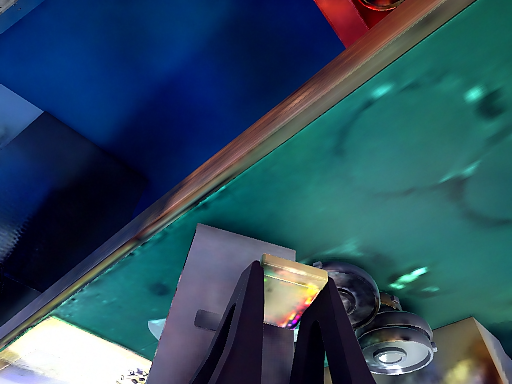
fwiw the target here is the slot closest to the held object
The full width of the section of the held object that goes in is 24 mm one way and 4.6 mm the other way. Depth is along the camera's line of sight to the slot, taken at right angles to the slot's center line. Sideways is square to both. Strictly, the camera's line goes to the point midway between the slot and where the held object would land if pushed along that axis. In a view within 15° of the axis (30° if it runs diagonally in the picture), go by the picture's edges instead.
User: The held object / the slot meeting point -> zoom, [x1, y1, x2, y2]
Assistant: [130, 154, 360, 384]
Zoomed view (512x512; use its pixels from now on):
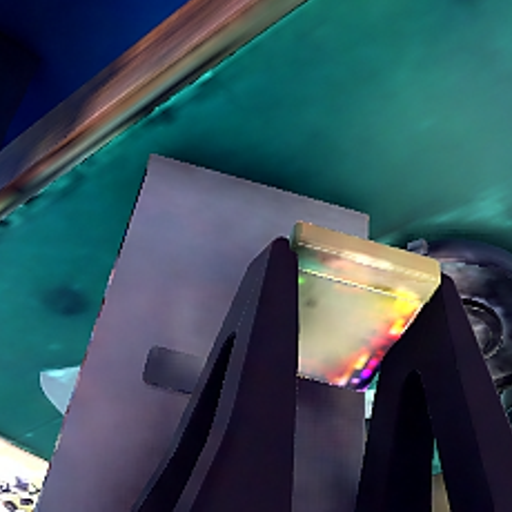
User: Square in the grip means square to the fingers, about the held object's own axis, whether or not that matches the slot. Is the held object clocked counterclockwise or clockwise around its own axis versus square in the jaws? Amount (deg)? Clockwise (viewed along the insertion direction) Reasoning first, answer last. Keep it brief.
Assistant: Across its leading end, its midline runs from (238, 350) to (365, 384)
Square in the fingers, that would run from (237, 354) to (365, 379)
So it's rolled about 4° clockwise
So: 4° clockwise
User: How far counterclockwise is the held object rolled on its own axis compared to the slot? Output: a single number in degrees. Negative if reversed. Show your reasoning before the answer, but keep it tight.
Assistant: Across its leading end, its midline runs from (238, 350) to (365, 384)
Matched to the slot, that would run from (238, 350) to (365, 383)
So it's rolled about 0°
So: 0
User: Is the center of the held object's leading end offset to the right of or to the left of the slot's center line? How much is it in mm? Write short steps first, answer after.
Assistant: Leading end at (302, 367), slot at (216, 380)
Gap along the axis ≈ 11.6 mm
Pushed straight in, it lands at (283, 398)
Its miss has a component of 67.0 px right
Scale that way ≈ 5.41 px/mm
Offset = 67.0 / 5.41 = 12.4 mm
So: 12.4 mm right
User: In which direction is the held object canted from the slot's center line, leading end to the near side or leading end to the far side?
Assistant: near side
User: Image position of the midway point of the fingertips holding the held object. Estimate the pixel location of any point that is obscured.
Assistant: (349, 265)
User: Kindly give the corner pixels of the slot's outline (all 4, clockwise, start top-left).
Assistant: (150, 344), (287, 379), (283, 418), (140, 382)
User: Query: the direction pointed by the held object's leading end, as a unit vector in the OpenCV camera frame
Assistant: [-0.29, 0.76, 0.58]
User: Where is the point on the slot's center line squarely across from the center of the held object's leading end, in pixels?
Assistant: (232, 349)
